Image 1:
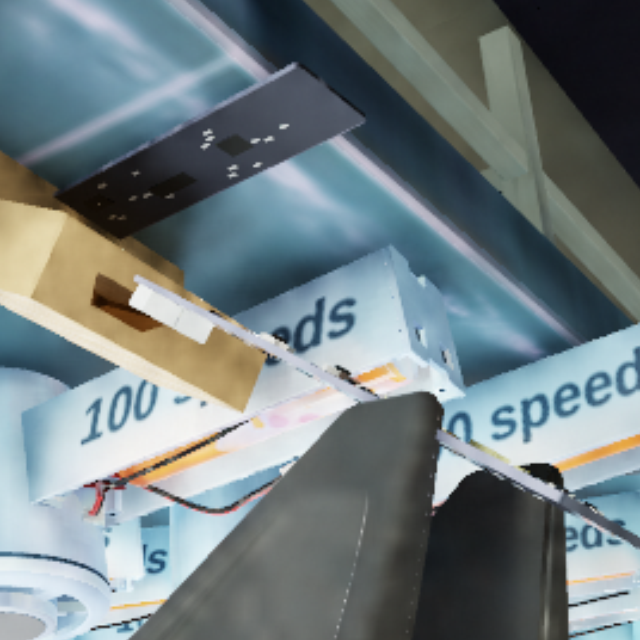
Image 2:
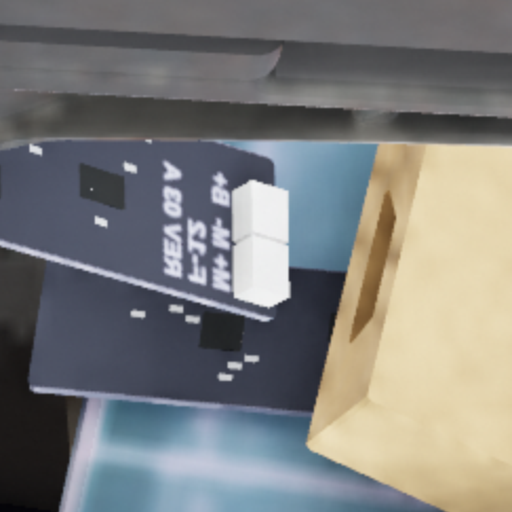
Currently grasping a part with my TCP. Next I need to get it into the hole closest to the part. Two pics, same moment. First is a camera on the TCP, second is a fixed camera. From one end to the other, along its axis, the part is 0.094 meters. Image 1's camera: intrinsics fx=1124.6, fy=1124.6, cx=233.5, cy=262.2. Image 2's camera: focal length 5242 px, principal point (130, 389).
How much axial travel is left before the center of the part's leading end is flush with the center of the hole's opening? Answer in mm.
11.3 mm
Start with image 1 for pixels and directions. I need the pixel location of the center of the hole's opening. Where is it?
(131, 309)
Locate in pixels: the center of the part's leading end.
(173, 312)
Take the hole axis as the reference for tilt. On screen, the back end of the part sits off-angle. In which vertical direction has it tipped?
Down
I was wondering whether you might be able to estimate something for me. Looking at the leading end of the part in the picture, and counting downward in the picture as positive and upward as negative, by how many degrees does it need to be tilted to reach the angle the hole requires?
+7°
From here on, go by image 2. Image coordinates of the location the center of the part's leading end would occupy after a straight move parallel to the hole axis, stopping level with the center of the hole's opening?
(369, 275)
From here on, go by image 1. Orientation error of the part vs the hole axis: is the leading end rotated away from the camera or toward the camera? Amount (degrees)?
Away, 17 deg
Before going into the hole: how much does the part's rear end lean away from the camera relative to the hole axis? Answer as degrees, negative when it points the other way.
-17
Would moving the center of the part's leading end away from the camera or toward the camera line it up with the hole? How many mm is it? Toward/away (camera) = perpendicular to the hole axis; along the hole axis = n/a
Away, 1.4 mm
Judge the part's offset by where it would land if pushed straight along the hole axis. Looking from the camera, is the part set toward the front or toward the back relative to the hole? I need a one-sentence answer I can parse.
It is set toward the front.
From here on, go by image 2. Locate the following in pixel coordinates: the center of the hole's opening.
(377, 260)
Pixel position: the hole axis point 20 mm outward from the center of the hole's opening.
(223, 187)
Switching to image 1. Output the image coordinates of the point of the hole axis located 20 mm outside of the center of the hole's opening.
(215, 331)
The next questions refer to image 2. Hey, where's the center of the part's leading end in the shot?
(282, 235)
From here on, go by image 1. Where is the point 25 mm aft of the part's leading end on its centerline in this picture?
(249, 353)
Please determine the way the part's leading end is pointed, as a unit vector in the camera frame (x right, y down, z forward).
[-0.49, -0.20, 0.85]
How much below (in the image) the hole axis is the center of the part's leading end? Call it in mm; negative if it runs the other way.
-1.3
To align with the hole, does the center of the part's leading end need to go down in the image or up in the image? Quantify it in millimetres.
Down, 1.3 mm
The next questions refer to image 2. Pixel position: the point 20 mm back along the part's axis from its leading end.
(138, 191)
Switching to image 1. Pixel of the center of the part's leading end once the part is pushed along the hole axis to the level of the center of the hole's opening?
(127, 299)
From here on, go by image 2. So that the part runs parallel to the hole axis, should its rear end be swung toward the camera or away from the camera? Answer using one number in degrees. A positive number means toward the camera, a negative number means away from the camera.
-17
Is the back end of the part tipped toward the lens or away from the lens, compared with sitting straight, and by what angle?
Toward the lens, 17°
